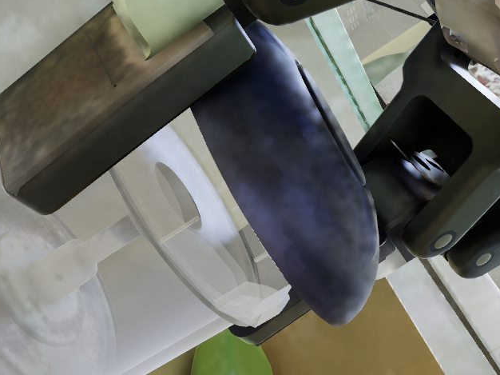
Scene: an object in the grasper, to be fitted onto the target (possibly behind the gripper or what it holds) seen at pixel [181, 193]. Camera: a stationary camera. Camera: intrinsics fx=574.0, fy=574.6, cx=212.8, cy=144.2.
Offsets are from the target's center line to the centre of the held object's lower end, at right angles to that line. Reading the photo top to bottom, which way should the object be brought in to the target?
Toward the top
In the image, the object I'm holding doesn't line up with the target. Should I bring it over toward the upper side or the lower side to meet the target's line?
upper
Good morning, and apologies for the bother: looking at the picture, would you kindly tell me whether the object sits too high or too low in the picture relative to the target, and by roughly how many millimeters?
Too low, by 3 mm
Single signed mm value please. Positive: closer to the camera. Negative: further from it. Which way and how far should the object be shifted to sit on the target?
-2
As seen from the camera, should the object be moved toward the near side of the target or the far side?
far
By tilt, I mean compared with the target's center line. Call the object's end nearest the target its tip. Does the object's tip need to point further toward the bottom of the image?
Yes
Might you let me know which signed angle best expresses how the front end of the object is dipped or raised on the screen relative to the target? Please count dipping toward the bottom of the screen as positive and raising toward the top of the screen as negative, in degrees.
-5°
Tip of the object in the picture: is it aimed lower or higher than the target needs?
higher
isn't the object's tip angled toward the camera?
no
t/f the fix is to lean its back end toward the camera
false
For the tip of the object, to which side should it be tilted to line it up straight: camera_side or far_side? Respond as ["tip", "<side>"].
["tip", "camera_side"]
